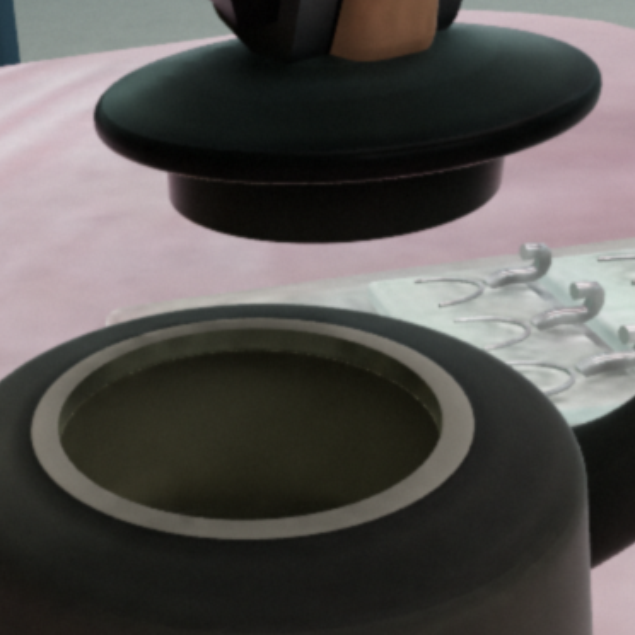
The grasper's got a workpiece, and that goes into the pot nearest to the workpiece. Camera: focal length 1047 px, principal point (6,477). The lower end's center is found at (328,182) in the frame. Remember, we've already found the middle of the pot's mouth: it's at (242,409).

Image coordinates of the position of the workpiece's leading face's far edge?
(324,133)

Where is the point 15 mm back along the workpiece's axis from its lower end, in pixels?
(332,65)

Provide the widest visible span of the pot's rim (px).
386 px

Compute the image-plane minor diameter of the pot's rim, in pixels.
190 px

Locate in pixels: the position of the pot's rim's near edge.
(233,520)

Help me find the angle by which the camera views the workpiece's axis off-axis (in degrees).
70°

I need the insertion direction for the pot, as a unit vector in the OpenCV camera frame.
[0.13, 0.83, 0.54]

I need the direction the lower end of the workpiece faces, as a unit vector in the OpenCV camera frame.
[0.13, 0.82, 0.55]

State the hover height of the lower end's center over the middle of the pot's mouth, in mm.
25.4 mm

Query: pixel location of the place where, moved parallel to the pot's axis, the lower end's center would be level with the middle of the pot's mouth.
(321,353)

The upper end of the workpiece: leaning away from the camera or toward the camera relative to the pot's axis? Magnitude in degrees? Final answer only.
Toward, 1°

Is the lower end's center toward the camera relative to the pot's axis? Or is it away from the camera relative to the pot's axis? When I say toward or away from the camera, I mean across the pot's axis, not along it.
Away
